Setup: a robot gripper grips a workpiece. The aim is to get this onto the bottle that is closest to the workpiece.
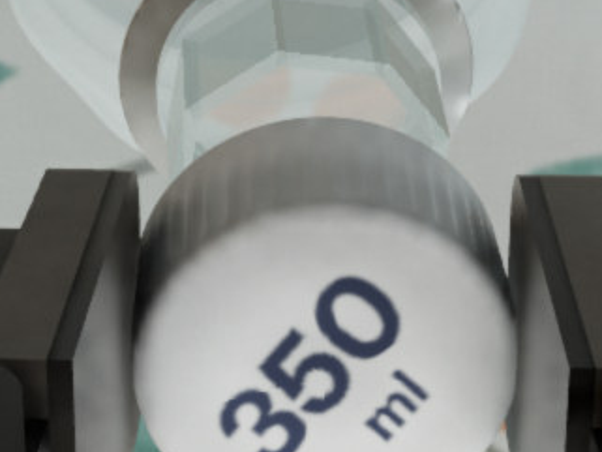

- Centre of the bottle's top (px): [308, 170]
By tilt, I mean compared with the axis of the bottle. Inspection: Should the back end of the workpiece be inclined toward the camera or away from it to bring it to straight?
The back end should be inclined 7° away from the camera.
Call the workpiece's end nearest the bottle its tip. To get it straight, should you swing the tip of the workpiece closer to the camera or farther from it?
closer
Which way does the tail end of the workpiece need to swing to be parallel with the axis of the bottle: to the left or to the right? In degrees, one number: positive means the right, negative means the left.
1
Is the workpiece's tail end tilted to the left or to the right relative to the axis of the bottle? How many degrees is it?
Left, 1 degree
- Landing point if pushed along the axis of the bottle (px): [307, 195]
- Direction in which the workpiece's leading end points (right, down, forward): [-0.03, -0.46, 0.89]
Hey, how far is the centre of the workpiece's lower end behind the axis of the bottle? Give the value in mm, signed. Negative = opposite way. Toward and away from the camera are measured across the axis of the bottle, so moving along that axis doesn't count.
2.6
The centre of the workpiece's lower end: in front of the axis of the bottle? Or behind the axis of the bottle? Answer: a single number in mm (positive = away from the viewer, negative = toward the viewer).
2.6
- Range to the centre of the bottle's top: 17.3 cm
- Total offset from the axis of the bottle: 2.7 mm
